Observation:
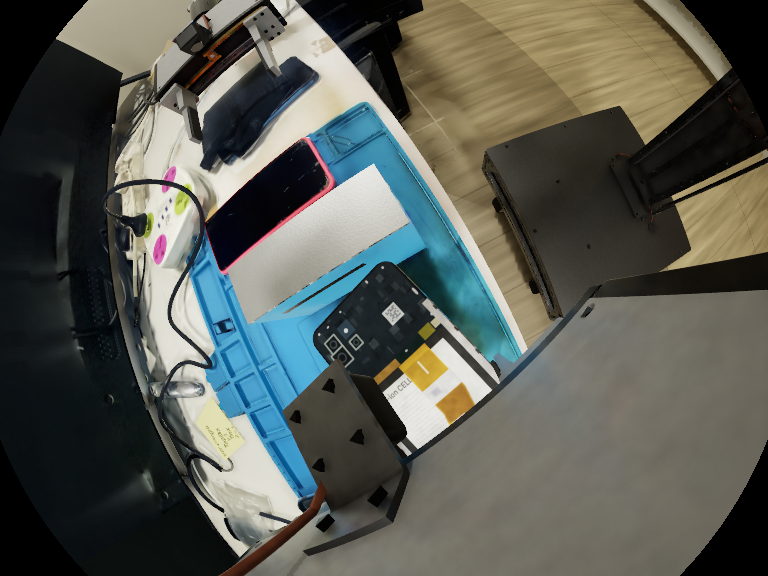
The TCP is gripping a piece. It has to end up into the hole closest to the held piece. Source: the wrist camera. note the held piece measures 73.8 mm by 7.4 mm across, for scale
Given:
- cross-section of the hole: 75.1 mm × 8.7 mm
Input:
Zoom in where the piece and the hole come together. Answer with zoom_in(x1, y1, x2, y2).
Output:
zoom_in(180, 110, 540, 470)
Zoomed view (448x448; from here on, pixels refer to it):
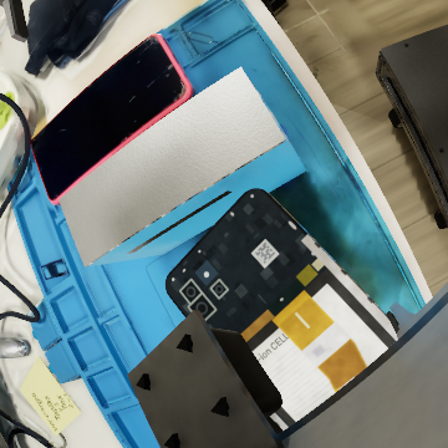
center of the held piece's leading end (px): (207, 235)
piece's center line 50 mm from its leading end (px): (273, 310)
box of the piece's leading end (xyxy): [163, 186, 254, 278]
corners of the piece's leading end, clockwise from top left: (249, 186), (254, 189), (170, 278), (163, 278)
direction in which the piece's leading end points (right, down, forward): [-0.65, -0.69, 0.31]
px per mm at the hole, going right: 1.7
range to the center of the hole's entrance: 20.7 cm
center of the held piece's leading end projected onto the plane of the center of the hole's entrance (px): (192, 204)
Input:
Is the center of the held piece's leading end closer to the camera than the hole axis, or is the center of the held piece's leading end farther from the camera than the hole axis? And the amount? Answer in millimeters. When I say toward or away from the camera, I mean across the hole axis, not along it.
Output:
Hard to tell from this view: somewhere between 31.0 mm closer and 17.0 mm closer. I'd look again from closer, or from another side.
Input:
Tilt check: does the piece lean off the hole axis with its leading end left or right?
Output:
left
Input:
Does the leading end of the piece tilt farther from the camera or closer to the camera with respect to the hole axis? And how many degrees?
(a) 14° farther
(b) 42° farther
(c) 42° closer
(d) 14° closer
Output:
a
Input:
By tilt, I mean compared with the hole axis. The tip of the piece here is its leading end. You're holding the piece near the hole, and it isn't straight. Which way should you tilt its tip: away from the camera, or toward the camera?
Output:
toward
